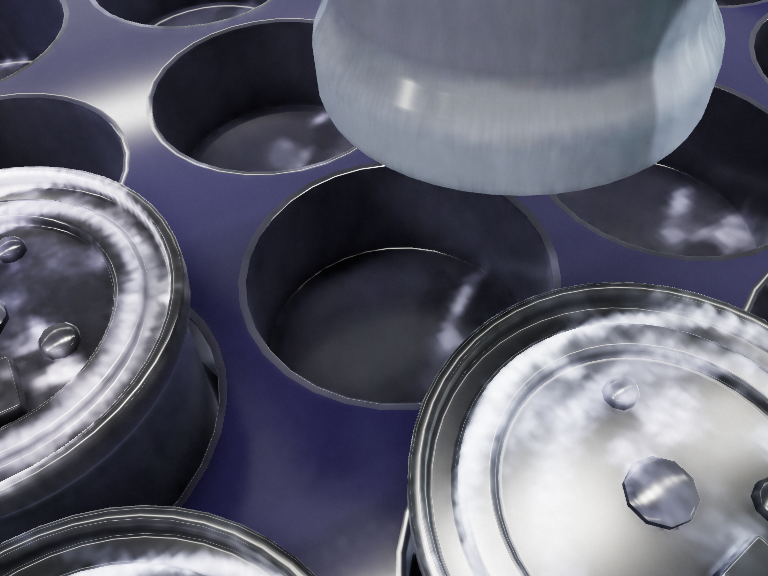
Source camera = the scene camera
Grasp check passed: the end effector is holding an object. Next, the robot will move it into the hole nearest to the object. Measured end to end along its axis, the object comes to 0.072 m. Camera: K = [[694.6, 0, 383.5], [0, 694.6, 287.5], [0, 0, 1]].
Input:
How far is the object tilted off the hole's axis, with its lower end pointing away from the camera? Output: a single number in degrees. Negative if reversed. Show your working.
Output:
If it were straight, the object would be seen about 55° from end-on
It's seen about 58° from end-on
Its top leans 58 - 55 = 3° farther from the camera, so its lower end points closer to the camera
Answer: -3
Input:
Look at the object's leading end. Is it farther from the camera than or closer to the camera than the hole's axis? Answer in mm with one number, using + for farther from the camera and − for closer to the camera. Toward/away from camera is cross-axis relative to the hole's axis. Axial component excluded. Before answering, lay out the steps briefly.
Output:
Lower end at (506, 73), hole at (399, 268)
Gap along the axis ≈ 50.0 mm
Pushed straight in, it lands at (482, 248)
Its miss has a component of 25.1 px farther from the camera
Scale that way ≈ 3.16 px/mm
Offset = 25.1 / 3.16 = 7.9 mm
Answer: +7.9
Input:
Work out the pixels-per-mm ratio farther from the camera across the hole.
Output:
3.2
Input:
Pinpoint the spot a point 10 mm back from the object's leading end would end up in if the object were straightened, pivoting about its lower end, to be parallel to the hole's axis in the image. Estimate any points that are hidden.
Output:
(513, 24)
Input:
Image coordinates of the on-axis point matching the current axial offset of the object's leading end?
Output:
(398, 94)
